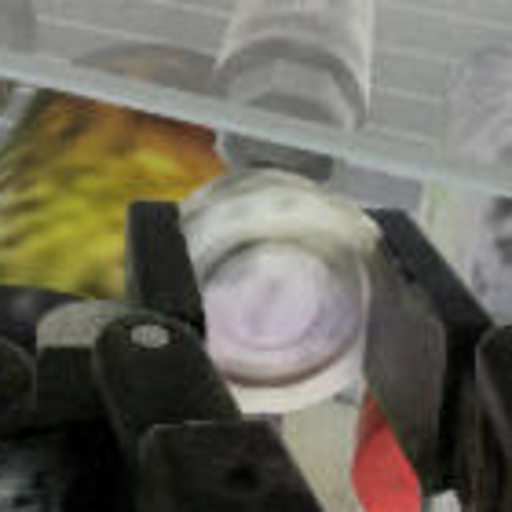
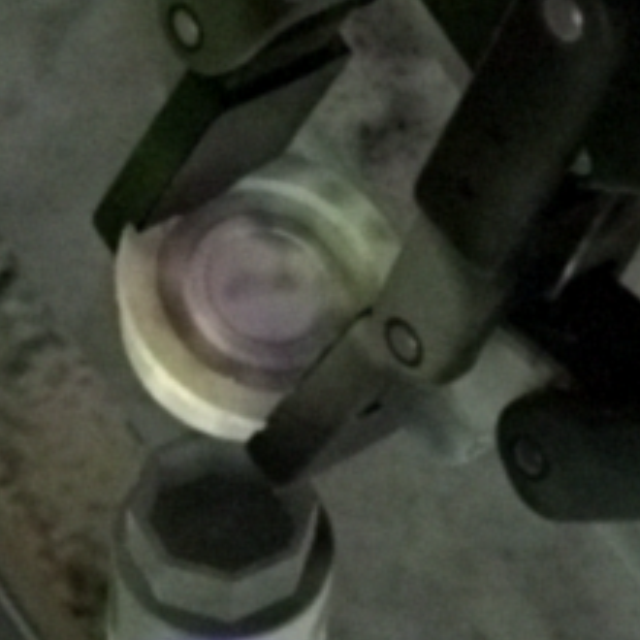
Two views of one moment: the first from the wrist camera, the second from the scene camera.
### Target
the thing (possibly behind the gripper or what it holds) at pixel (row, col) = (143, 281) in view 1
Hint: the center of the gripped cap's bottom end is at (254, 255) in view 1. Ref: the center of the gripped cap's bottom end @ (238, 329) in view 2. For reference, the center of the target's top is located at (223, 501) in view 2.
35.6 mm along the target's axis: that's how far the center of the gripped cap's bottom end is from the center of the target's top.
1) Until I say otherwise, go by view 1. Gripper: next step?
Swing the gripped cap's back end 16° left and 6° away from the camera, pivoting on its leading end. Then push it straight on.
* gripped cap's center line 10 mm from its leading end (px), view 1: (267, 293)
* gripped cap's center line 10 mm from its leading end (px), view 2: (261, 294)
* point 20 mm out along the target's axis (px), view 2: (230, 411)
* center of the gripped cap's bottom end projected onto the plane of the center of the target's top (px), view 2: (226, 494)
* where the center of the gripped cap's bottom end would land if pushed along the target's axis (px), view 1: (278, 138)
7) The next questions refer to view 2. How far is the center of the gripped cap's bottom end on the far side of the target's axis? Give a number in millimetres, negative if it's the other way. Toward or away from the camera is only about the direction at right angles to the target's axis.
1.0
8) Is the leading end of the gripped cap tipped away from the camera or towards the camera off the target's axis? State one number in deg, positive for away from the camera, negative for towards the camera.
10
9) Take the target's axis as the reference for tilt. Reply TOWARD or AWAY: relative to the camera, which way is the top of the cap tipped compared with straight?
TOWARD
